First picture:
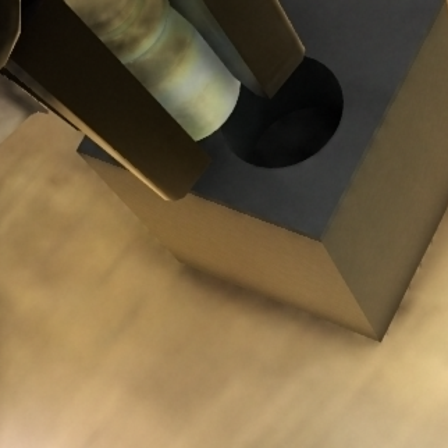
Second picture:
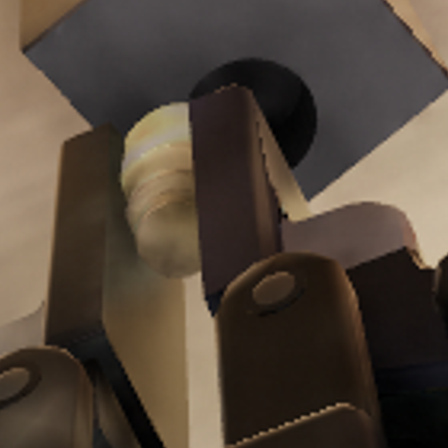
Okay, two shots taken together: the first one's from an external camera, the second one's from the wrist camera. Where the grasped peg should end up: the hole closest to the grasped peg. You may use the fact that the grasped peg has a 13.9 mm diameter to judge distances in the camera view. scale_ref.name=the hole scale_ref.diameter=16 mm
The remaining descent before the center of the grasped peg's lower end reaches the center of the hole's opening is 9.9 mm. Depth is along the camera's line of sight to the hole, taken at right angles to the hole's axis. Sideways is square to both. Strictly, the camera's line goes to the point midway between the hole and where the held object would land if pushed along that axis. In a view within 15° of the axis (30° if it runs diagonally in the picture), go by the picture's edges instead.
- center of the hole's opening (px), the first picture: [281, 110]
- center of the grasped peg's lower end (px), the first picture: [191, 94]
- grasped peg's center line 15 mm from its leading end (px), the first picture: [124, 21]
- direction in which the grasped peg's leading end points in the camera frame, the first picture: [0.32, 0.25, 0.92]
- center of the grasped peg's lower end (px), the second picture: [183, 156]
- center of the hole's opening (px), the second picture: [249, 123]
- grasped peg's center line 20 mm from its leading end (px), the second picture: [178, 237]
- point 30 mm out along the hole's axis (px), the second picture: [283, 242]
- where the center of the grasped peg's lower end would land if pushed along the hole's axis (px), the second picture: [177, 120]
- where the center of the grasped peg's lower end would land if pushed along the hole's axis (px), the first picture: [219, 138]
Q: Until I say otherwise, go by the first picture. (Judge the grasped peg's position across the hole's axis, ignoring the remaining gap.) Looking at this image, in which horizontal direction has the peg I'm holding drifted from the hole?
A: To the left.
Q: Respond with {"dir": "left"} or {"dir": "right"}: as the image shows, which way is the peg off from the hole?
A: {"dir": "left"}
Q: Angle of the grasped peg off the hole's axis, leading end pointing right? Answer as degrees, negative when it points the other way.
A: 6
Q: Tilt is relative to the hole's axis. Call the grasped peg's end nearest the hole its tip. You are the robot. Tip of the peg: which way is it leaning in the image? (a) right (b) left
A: a
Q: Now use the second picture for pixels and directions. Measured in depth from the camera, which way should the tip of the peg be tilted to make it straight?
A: Toward the camera
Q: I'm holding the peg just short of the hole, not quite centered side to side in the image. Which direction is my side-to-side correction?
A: Rightward.
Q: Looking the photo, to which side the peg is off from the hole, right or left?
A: Left
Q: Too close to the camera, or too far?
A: Too close.
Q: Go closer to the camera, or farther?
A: Farther.
